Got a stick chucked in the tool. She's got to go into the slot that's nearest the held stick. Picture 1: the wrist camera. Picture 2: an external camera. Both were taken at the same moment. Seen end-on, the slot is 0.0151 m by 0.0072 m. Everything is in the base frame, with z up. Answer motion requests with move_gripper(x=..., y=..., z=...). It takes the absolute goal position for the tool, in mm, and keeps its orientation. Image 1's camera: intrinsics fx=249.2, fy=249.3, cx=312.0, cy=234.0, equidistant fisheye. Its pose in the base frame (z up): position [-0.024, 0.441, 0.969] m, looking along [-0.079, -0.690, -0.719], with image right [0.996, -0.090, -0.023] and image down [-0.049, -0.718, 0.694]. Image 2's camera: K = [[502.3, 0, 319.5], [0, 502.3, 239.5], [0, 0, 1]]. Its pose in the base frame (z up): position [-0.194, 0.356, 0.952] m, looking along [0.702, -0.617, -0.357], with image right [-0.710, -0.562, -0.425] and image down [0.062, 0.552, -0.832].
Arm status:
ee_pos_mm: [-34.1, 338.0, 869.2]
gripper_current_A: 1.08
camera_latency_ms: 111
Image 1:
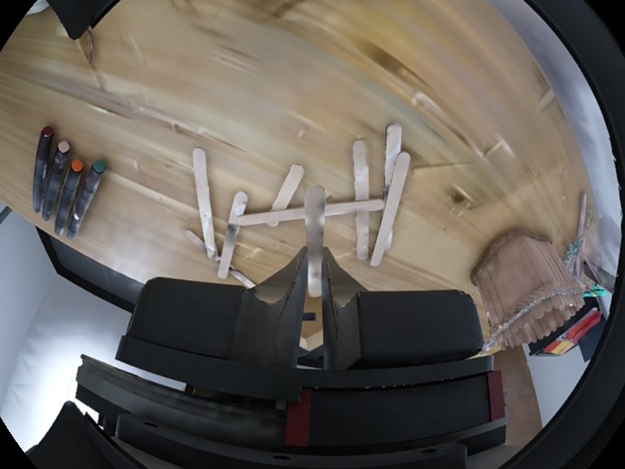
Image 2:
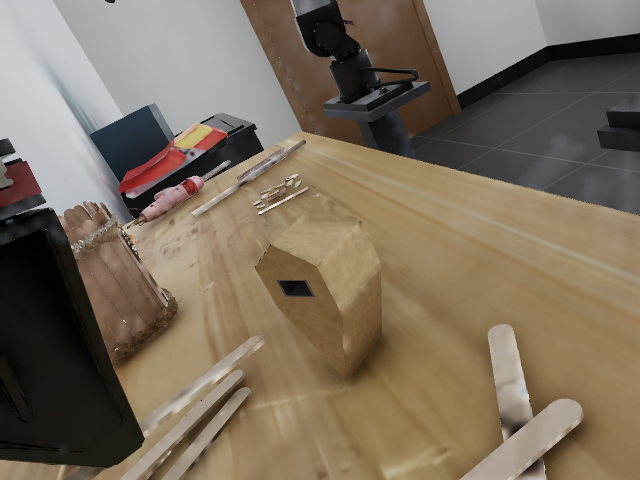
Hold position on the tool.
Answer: move_gripper(x=-34.1, y=338.0, z=869.2)
